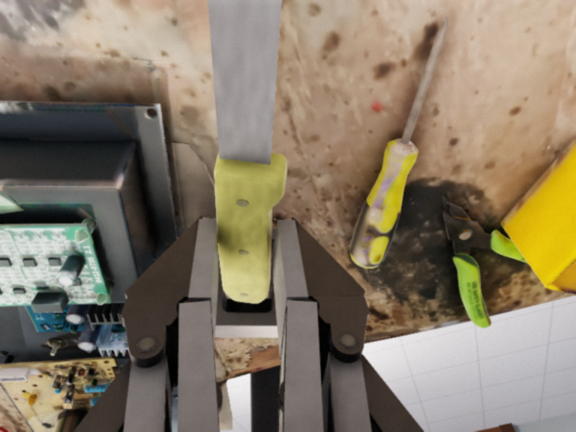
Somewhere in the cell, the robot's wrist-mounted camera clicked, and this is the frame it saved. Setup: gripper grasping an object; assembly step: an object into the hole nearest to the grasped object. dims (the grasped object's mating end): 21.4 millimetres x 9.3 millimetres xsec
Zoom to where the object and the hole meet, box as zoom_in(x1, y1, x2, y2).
zoom_in(180, 210, 290, 320)
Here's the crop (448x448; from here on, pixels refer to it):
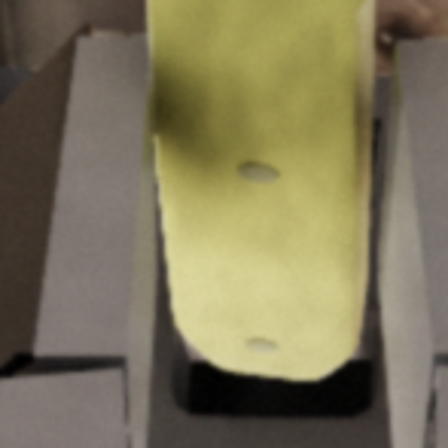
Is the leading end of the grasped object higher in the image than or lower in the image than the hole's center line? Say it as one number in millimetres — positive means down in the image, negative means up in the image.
0.2
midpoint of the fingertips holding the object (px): x=271, y=170
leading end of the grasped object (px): x=272, y=346
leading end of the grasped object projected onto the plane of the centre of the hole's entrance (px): x=274, y=364
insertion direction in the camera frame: [-0.07, 0.39, 0.92]
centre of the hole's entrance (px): x=276, y=363
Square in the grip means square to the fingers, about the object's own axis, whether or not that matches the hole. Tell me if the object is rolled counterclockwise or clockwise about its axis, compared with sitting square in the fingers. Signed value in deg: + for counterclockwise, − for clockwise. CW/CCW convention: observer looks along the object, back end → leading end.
-8.6
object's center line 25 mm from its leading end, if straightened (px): x=267, y=295
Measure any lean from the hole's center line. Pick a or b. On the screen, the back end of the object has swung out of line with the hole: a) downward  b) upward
b
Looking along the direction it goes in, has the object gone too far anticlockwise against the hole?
No
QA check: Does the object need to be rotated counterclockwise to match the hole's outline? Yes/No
Yes
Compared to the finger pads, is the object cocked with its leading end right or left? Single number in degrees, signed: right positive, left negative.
1.6
